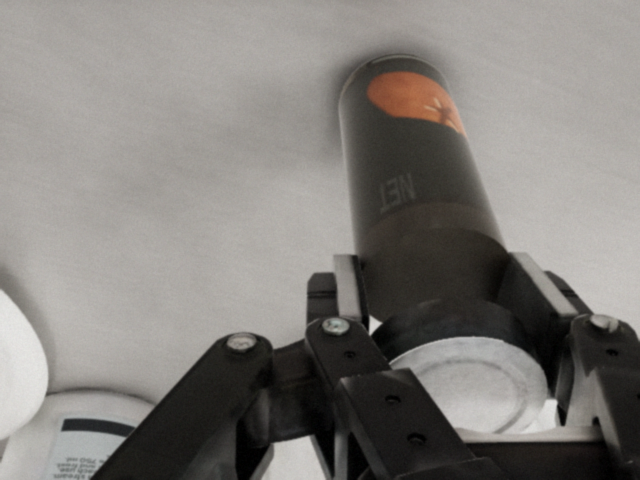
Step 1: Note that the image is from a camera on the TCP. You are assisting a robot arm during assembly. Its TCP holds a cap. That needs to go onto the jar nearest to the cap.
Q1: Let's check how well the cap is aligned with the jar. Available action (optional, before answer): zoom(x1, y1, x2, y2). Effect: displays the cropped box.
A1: zoom(250, 110, 600, 460)
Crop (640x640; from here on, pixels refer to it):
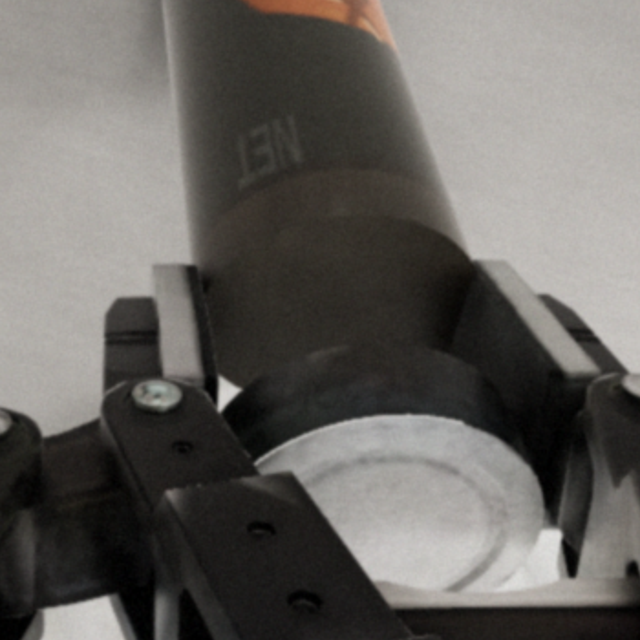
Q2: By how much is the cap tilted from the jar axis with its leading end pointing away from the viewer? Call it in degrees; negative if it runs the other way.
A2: 7
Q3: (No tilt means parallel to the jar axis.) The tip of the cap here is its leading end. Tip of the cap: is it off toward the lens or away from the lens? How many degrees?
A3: Away from the lens, 7°
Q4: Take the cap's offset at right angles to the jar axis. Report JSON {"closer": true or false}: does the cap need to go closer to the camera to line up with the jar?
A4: {"closer": true}
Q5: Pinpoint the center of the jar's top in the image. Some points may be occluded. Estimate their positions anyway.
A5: (337, 318)
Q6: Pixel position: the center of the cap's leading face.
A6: (354, 458)
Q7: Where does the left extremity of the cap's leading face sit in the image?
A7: (202, 490)
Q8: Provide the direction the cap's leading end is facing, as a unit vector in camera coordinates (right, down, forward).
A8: [-0.04, -0.60, 0.80]
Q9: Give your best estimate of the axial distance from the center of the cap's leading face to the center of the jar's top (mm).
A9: 22.2
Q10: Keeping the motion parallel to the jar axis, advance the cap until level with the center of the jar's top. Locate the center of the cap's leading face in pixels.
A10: (327, 329)
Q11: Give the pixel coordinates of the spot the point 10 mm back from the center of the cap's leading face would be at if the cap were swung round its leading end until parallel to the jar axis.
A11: (369, 526)
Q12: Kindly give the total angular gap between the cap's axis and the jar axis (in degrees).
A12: 7
